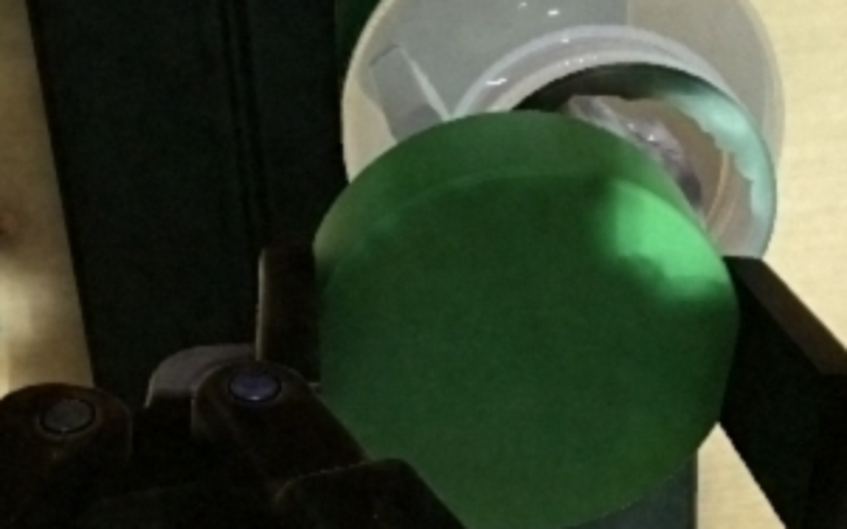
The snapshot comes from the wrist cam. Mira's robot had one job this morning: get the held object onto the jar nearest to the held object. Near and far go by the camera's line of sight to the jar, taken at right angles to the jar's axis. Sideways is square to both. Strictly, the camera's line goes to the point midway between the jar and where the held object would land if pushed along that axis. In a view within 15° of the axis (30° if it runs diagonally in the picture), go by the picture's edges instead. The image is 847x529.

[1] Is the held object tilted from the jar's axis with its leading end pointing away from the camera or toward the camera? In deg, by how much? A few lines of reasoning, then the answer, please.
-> Leading end at (503, 294)
10 mm back along its center line: (514, 331)
If it were straight, that would be at (515, 326)
The difference has a component of 4.3 px away from the camera
At about 6.28 px/mm, that's 4.3 / 6.28 = 0.7 mm
Its tail end leans asin(0.7 / 10) = 4° that way, so its leading end points toward the camera
Final answer: Toward, 4 degrees
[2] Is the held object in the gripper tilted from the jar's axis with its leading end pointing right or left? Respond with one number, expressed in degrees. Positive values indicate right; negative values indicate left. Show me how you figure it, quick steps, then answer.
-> Leading end at (503, 294)
10 mm back along its center line: (514, 331)
If it were straight, that would be at (515, 326)
The difference has a component of 2.9 px left
At about 7.03 px/mm, that's 2.9 / 7.03 = 0.4 mm
Its tail end leans asin(0.4 / 10) = 2° that way, so its leading end points right
Final answer: 2
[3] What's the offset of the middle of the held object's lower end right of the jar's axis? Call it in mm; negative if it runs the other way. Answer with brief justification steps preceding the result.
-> Leading end at (503, 294), jar at (619, 217)
Gap along the axis ≈ 4.9 mm
Pushed straight on, it lands at (498, 280)
Its miss has a component of 135.9 px left
Scale that way ≈ 6.57 px/mm
Offset = 135.9 / 6.57 = 20.7 mm
Final answer: -20.7
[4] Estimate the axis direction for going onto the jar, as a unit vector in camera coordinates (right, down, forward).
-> [-0.01, -0.30, 0.95]
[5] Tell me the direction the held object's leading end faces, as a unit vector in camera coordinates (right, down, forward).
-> [-0.01, -0.38, 0.93]
